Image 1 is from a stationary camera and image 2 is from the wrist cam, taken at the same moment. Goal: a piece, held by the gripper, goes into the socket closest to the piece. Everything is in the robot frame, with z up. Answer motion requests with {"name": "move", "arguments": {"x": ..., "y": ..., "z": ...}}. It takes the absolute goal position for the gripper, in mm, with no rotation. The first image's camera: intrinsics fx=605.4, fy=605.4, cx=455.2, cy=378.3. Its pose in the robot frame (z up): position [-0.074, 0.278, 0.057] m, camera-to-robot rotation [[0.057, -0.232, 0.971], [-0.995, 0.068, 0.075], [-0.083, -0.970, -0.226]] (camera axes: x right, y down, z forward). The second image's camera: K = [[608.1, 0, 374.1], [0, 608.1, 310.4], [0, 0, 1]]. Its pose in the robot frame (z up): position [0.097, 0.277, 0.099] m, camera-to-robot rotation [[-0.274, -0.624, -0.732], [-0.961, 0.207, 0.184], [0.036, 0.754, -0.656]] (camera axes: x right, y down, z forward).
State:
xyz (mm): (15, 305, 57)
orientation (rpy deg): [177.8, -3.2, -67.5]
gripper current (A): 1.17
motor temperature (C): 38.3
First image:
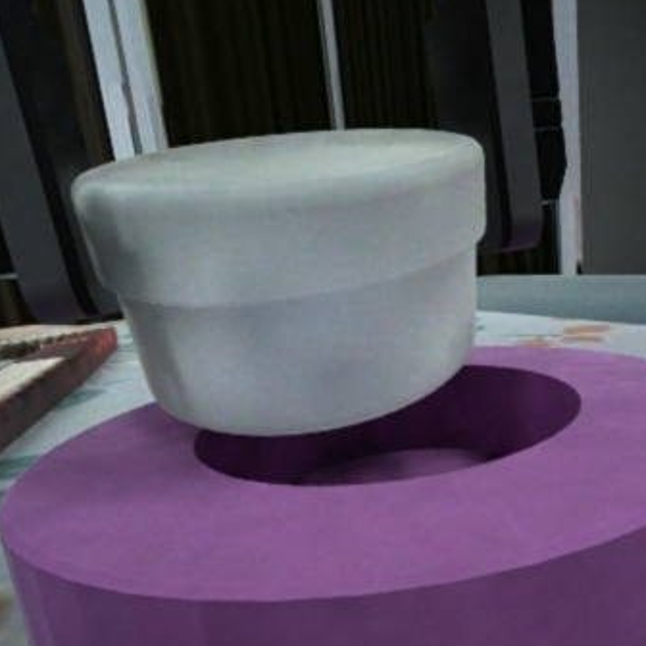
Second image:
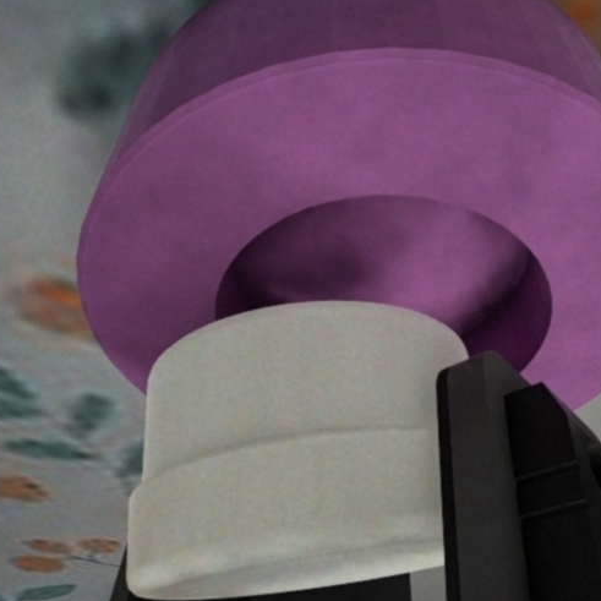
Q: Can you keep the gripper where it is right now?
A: {"name": "move", "arguments": {"x": 15, "y": 305, "z": 57}}

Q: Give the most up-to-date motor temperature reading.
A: 38.3 C

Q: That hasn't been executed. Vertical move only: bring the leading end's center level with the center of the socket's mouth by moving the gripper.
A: {"name": "move", "arguments": {"x": 15, "y": 305, "z": 48}}
